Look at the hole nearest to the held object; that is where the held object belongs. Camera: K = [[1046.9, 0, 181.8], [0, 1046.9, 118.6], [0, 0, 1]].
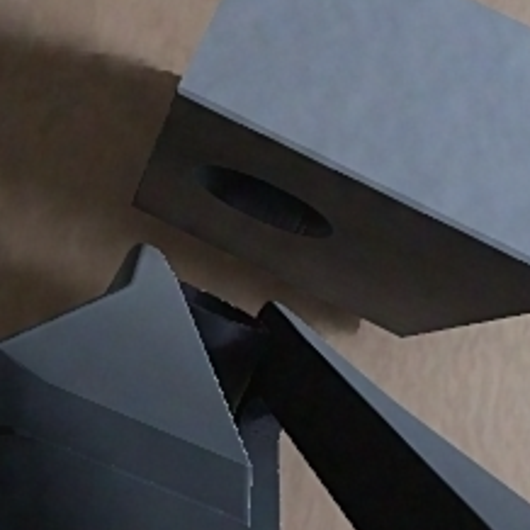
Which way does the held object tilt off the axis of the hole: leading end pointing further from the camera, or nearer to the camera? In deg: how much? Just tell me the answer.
nearer, 16°
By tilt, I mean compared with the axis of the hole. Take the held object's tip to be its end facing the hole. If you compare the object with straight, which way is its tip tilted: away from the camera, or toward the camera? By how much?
Toward the camera, 16 degrees
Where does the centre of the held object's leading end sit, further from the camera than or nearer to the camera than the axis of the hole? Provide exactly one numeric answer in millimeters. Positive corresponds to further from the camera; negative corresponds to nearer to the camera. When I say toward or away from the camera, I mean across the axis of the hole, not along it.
9.9
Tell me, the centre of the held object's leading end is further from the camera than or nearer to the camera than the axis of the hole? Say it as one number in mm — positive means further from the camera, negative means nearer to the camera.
9.9
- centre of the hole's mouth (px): (261, 202)
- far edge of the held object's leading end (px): (213, 295)
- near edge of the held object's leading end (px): (206, 310)
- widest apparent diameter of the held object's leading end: 135 px
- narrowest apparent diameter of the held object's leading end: 18 px
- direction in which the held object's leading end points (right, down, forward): [0.42, -0.91, 0.02]
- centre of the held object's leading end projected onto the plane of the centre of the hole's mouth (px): (249, 216)
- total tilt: 16°
